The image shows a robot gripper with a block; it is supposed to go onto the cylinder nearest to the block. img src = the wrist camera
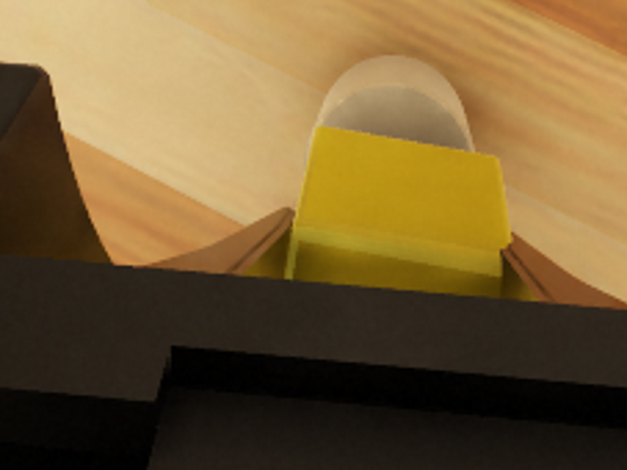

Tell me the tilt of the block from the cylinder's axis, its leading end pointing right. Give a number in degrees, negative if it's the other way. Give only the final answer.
0
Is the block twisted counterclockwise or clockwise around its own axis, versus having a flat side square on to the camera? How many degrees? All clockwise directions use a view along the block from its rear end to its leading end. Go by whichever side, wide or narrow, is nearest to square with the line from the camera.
clockwise, 7°
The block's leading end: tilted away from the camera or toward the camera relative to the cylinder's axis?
toward
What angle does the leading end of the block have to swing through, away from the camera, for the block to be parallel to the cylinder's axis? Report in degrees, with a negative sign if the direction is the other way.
+13
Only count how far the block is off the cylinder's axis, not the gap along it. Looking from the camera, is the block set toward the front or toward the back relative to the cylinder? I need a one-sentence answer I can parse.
It is set toward the back.
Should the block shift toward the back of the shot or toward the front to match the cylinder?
Toward the front
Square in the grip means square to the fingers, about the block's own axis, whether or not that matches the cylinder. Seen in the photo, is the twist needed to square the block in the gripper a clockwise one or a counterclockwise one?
It's a counterclockwise twist.
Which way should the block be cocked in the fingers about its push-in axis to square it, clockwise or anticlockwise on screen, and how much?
anticlockwise, 6°
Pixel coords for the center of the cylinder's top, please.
[390, 175]
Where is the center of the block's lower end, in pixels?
[392, 227]
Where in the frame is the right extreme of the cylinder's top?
[478, 181]
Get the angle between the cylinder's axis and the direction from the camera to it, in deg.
15°
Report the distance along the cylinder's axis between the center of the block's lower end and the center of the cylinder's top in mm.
Hard to tell from nearly end-on: roughly 0 to 11 mm. A look from the side would settle it.
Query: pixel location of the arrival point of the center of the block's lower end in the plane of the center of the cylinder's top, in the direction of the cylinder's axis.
[393, 216]
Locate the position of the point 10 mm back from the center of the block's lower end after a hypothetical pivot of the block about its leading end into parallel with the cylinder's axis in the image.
[392, 250]
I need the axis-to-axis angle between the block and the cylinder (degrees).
13°
